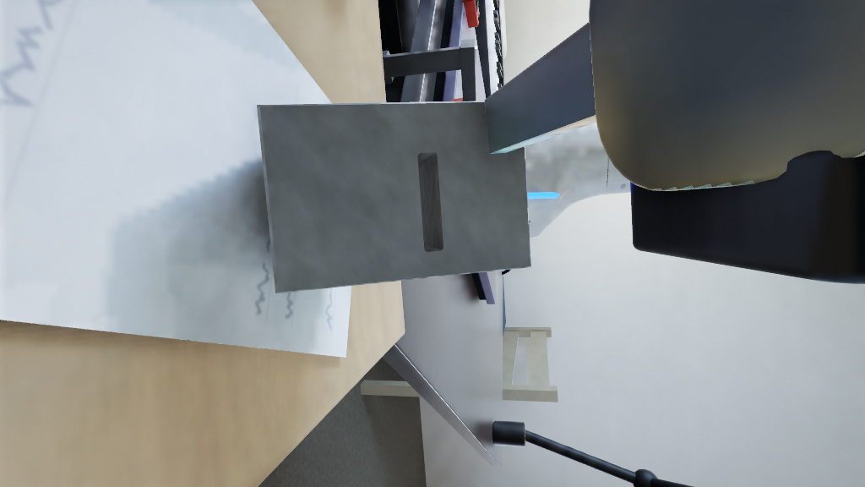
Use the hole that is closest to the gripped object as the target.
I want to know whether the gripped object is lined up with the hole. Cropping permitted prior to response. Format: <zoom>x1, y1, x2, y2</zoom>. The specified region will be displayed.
<zoom>390, 0, 810, 420</zoom>
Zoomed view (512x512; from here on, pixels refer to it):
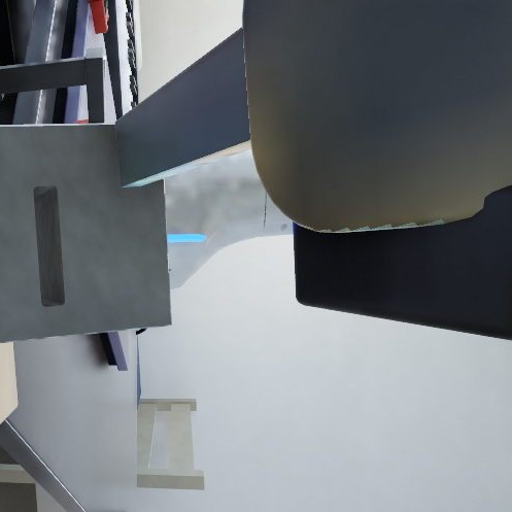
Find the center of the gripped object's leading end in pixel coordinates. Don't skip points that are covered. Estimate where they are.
(128, 153)
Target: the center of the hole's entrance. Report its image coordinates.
(49, 246)
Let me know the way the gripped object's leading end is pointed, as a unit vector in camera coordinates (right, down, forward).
[-0.21, -0.07, 0.97]
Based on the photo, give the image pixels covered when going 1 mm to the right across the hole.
5.5
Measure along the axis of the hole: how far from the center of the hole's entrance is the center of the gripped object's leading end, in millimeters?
Can't tell exactly from nearly end-on: about 19 to 30 mm. A look from the side would help.
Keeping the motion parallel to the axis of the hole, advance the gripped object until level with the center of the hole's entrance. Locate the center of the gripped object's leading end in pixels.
(75, 183)
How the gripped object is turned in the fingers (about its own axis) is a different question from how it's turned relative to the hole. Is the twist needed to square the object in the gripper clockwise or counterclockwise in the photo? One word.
clockwise
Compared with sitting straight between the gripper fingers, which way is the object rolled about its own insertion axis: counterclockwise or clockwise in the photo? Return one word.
counterclockwise
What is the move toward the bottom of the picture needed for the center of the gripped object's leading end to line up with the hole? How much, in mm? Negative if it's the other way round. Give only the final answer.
11.2
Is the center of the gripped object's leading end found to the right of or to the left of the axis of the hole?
right
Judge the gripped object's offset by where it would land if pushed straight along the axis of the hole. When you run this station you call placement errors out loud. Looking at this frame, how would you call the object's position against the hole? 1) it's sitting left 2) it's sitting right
2
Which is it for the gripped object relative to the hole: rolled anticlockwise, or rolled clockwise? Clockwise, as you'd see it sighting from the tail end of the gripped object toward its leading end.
anticlockwise
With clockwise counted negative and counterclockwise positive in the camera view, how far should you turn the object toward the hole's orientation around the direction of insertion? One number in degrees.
-2°
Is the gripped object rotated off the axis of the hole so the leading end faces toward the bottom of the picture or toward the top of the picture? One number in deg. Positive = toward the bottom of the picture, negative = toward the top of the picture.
-1
